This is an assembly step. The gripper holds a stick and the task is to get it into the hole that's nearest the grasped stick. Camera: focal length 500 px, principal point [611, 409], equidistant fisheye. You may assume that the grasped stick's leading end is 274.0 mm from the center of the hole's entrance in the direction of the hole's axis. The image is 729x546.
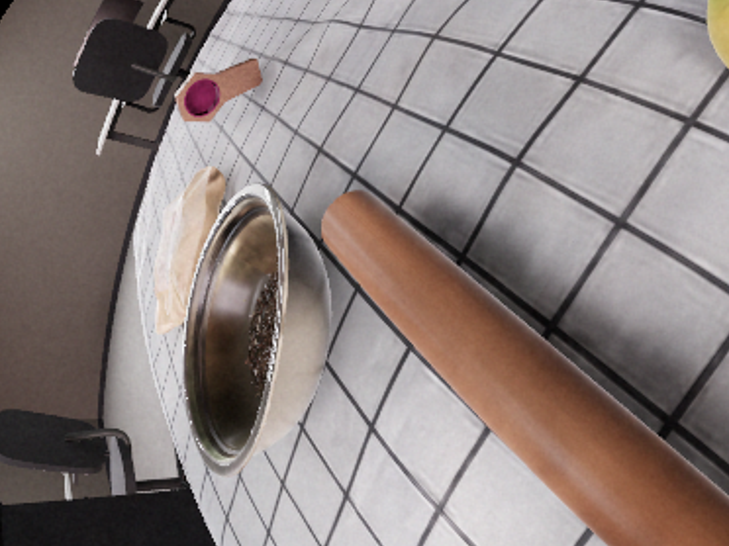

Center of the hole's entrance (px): [202, 98]
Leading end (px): [351, 221]
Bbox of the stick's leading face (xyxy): [320, 189, 381, 251]
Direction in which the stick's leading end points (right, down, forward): [-0.71, -0.61, 0.36]
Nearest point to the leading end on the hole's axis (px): [316, 173]
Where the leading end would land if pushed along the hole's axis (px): [219, 121]

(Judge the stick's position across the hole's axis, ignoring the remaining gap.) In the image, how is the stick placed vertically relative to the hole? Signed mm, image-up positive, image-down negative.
-25.9 mm

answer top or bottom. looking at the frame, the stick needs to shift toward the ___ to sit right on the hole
top

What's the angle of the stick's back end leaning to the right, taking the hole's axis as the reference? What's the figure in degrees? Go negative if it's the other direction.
-4

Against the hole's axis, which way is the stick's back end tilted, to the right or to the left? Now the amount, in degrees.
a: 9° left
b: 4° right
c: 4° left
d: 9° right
c

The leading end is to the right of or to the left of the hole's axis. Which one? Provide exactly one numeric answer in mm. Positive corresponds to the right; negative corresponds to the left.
5.1

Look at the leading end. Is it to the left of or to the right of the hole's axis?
Right
